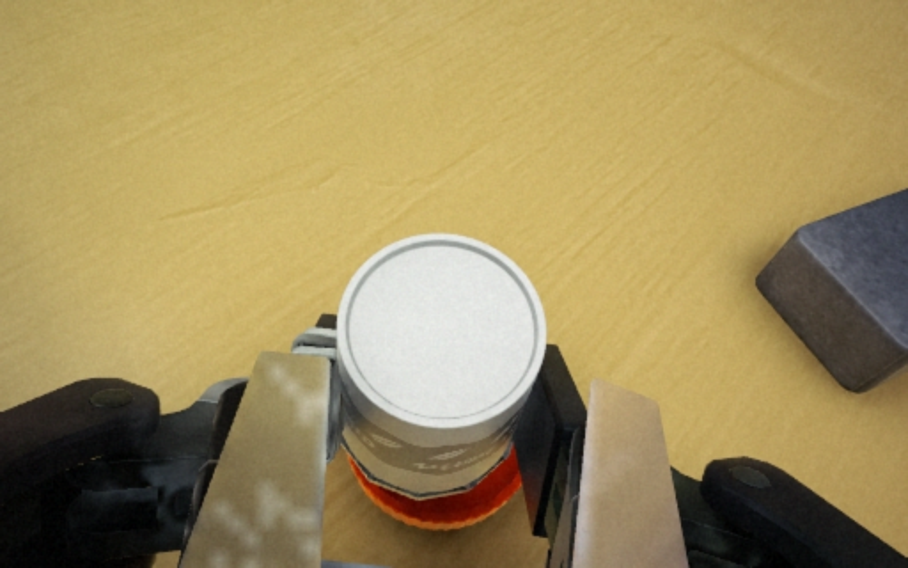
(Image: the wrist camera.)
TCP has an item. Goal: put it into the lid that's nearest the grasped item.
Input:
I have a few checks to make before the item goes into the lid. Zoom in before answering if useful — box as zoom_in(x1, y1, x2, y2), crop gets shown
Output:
zoom_in(230, 178, 620, 568)
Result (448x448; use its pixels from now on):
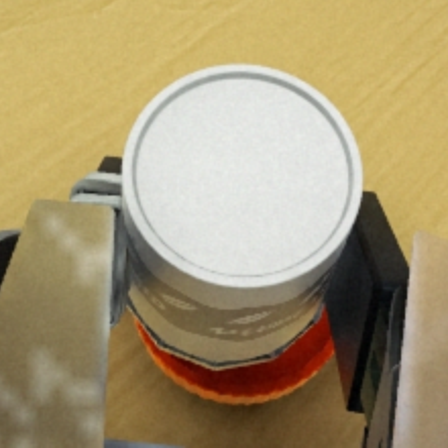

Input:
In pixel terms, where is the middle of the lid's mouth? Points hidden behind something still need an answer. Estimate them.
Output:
(242, 280)

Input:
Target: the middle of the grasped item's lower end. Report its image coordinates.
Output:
(226, 258)

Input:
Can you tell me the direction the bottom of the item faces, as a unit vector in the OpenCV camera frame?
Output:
[-0.09, 0.45, 0.89]

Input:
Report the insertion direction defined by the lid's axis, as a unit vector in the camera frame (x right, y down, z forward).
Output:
[-0.10, 0.57, 0.82]

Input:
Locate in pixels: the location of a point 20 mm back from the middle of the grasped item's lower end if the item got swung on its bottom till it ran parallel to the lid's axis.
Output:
(233, 214)

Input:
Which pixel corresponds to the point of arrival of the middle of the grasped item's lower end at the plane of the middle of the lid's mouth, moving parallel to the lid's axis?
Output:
(222, 286)

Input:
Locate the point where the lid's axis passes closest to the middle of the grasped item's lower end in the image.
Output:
(249, 252)

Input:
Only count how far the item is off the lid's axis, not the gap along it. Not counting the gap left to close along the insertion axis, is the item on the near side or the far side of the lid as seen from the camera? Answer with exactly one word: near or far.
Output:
near

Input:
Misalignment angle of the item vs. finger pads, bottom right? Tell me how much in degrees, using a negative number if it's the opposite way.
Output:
+1

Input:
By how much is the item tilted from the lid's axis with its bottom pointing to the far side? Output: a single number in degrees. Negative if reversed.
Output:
+8

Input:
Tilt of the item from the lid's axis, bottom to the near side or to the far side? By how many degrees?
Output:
far side, 8 degrees

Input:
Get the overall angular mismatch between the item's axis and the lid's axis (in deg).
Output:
8 degrees
